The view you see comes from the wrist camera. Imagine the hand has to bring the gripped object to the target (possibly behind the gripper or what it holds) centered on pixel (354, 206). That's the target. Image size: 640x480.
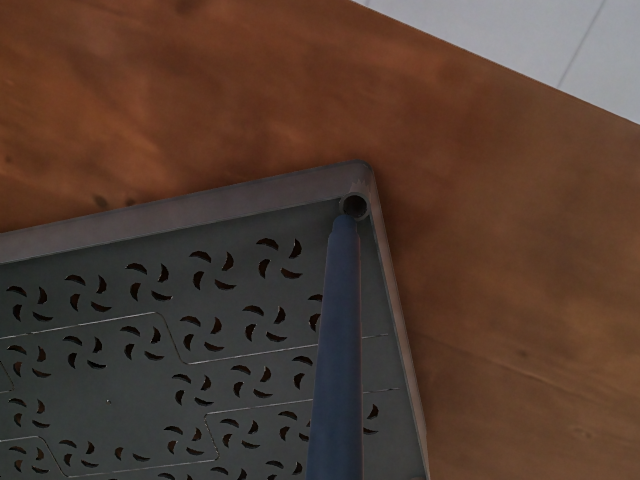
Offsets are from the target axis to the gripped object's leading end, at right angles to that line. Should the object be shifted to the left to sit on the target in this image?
No

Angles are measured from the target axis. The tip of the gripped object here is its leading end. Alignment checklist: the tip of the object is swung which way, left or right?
left

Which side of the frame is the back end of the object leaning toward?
Right

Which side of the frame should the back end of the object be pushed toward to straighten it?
Left

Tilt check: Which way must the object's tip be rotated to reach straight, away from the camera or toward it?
The tip must be rotated 4° away from the camera.

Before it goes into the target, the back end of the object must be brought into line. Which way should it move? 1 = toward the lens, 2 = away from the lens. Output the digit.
1

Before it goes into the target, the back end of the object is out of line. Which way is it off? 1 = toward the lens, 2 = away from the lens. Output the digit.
2

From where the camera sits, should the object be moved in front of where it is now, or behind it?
in front

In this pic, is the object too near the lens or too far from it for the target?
Too far

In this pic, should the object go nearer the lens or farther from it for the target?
Nearer
